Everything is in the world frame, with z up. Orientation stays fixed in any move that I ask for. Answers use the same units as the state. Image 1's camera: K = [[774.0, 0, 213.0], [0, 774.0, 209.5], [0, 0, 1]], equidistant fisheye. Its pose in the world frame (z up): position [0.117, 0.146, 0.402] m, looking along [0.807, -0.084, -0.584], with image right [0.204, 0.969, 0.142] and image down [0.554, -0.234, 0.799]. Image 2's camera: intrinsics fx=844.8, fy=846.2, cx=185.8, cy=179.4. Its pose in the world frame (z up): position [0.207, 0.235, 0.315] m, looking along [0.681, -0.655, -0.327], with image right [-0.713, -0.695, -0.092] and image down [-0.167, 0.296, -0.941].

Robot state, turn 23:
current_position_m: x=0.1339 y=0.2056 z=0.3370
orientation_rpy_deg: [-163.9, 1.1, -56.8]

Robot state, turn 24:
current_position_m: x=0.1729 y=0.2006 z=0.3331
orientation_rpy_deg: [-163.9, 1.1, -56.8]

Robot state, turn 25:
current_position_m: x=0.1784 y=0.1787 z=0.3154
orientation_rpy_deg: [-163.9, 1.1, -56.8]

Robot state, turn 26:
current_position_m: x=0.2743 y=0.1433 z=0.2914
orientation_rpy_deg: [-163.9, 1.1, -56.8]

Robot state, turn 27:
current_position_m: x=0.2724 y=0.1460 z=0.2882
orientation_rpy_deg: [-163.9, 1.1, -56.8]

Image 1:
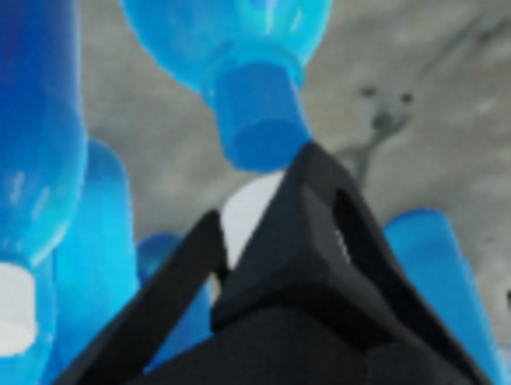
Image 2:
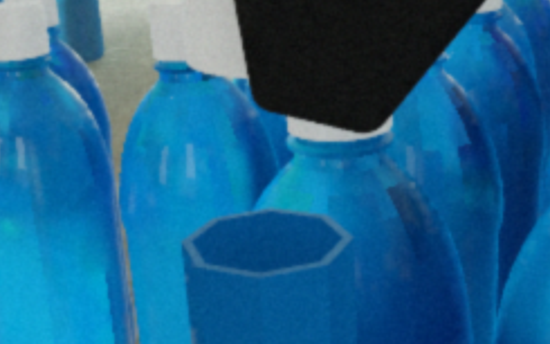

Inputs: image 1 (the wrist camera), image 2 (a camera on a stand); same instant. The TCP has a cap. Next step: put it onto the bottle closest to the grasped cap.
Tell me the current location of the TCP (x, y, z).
x=0.2724 y=0.1460 z=0.2882
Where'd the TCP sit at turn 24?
x=0.1729 y=0.2006 z=0.3331
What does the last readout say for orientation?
[-163.9, 1.1, -56.8]
